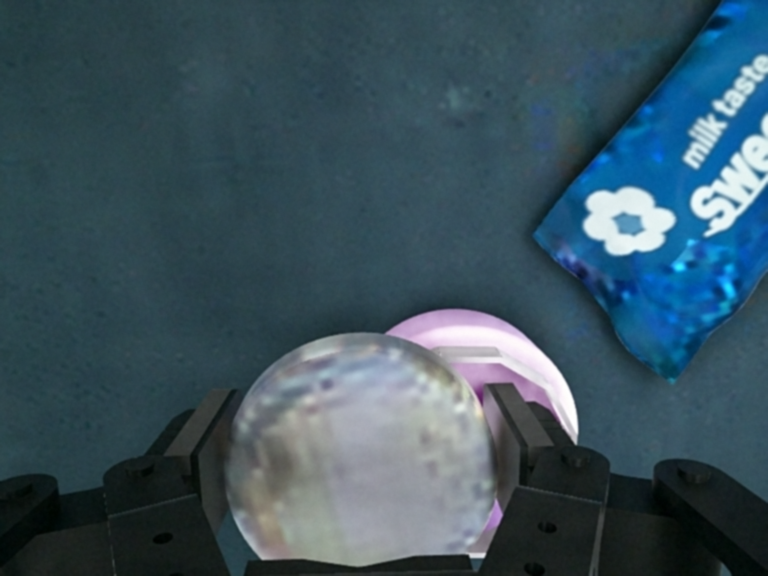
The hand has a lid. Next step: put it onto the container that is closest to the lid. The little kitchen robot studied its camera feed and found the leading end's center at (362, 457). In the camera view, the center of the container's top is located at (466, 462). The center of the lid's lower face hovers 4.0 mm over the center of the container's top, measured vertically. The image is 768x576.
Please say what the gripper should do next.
Shift the lid 23.9 mm right and 7.7 mm away from the camera. Then guide it straight on.
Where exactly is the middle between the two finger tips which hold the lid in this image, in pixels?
(363, 424)
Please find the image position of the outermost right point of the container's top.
(577, 444)
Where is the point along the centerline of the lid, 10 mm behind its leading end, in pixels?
(361, 480)
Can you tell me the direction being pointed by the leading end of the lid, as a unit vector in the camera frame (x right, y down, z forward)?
[-0.03, -0.23, 0.97]
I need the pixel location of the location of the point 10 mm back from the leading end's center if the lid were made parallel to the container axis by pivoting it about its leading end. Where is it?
(361, 480)
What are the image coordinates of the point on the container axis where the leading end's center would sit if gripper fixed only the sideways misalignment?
(469, 470)
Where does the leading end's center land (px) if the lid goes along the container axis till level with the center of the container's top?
(362, 448)
